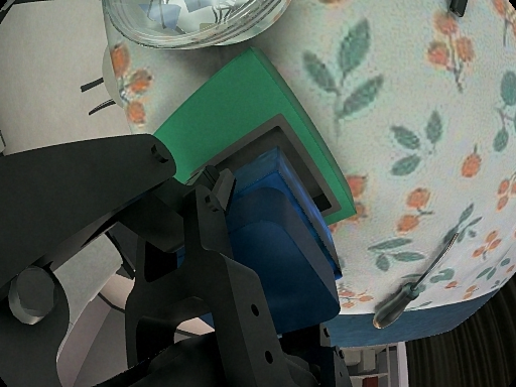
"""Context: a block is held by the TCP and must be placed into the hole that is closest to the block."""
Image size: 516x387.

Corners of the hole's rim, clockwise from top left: [198, 176], [278, 124], [332, 207], [255, 237]

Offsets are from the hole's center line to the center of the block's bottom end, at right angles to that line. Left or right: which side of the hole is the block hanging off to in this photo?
right

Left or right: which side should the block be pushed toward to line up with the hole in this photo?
left
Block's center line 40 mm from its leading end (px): [252, 264]
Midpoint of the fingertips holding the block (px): [255, 237]

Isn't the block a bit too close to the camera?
No

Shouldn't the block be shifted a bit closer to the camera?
Yes

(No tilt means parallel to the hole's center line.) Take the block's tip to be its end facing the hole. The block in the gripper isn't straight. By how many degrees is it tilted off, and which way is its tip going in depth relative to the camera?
11°, tip away from the camera
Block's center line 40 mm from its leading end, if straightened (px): [246, 273]
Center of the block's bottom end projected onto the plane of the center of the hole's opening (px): [265, 199]
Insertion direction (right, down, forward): [0.18, -0.58, 0.79]
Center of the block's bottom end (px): [261, 216]
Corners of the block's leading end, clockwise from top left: [190, 199], [278, 144], [330, 231], [248, 267]
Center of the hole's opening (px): [265, 191]

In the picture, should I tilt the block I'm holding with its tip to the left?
No
